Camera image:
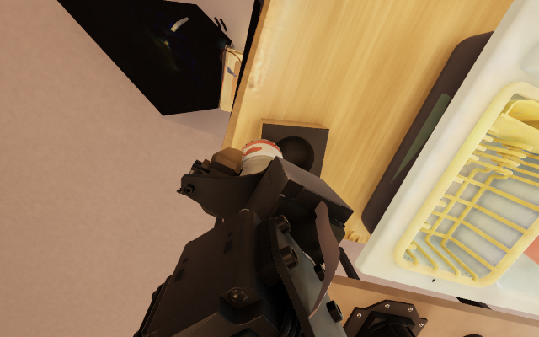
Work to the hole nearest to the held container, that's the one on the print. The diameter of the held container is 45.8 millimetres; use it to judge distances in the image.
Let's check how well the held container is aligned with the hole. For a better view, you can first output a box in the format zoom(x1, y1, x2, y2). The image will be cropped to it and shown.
zoom(150, 60, 320, 230)
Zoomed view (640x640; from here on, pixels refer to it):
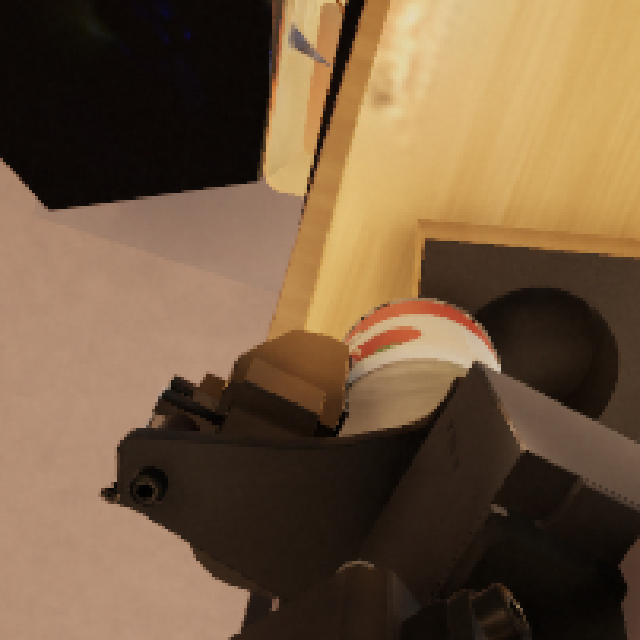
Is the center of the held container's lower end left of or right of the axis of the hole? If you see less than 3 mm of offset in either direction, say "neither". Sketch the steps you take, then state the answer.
Leading end at (417, 378), hole at (534, 371)
Gap along the axis ≈ 2.1 mm
Pushed straight in, it lands at (416, 376)
Its miss has a component of 113.5 px left
Scale that way ≈ 3.61 px/mm
Offset = 113.5 / 3.61 = 31.4 mm
Answer: Left
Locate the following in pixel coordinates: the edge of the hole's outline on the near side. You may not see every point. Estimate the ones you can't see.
(510, 291)
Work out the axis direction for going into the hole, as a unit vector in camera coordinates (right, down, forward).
[-0.08, -0.36, 0.93]
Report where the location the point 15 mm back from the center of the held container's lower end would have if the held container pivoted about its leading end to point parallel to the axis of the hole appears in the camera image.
(419, 397)
